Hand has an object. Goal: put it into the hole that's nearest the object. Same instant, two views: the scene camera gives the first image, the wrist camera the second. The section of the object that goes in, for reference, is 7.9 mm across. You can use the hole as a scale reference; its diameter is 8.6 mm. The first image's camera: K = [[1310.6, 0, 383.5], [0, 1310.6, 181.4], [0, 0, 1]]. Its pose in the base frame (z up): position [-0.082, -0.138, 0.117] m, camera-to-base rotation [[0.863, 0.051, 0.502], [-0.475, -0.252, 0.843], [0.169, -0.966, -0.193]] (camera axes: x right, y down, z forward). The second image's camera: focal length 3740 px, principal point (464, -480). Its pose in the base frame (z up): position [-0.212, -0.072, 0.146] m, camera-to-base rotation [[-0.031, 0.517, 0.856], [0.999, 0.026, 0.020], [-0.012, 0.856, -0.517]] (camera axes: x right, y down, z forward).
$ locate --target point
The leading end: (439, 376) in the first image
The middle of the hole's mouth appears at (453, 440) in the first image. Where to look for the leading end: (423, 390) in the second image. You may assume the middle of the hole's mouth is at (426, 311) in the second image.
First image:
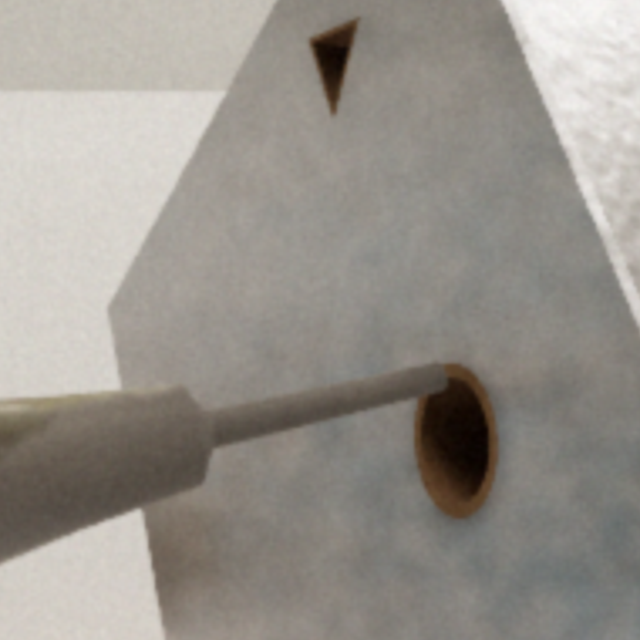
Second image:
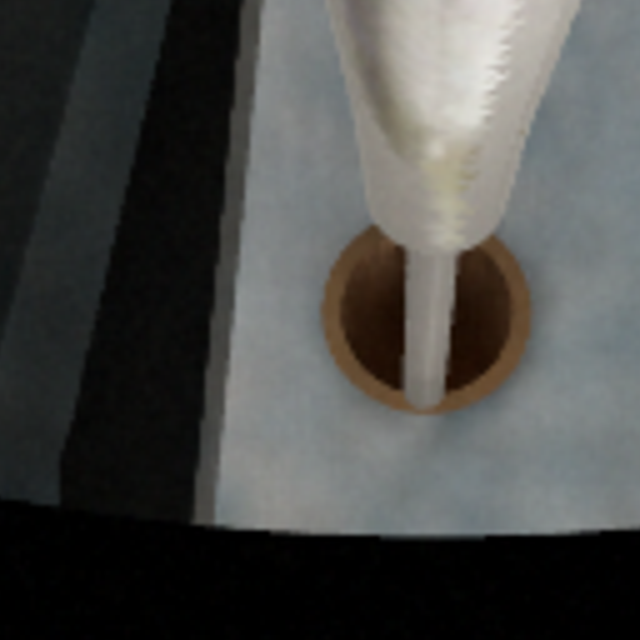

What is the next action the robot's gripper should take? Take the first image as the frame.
Swing the object's rear end 10 degrees toward the top of the picture and 5 degrees toward the viewer, pivoting on its leading end. Shift the object 4.3 mm toward the bottom of the picture and 2.1 mm away from the viewer. Then slide it straight in.
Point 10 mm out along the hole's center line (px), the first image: (325, 447)
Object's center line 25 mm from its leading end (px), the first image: (73, 460)
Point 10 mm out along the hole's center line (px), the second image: (431, 240)
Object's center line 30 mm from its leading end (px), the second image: (445, 43)
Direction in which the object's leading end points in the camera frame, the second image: [-0.04, 0.67, 0.74]
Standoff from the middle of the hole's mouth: 2.2 mm
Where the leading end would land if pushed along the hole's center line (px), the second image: (422, 404)
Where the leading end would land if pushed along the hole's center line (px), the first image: (467, 375)
